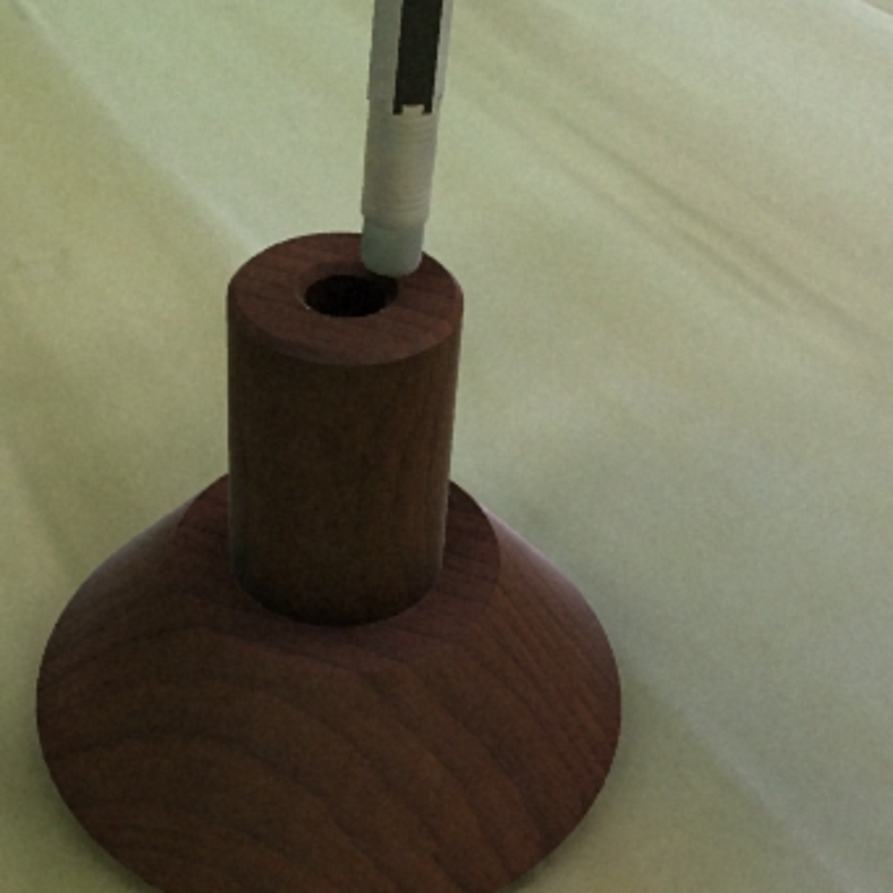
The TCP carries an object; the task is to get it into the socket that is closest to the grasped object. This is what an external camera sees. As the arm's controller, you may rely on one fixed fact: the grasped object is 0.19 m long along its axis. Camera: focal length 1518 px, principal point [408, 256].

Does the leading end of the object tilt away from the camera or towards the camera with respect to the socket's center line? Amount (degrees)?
0°
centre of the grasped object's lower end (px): [390, 264]
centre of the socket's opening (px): [346, 288]
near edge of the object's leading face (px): [389, 280]
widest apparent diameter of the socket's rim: 94 px
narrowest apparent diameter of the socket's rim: 51 px
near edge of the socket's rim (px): [344, 314]
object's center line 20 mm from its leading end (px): [405, 98]
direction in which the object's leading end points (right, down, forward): [-0.08, 0.85, 0.53]
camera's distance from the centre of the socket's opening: 16.6 cm
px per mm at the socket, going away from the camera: 5.0
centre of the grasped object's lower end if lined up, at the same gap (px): [347, 267]
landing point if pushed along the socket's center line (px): [389, 284]
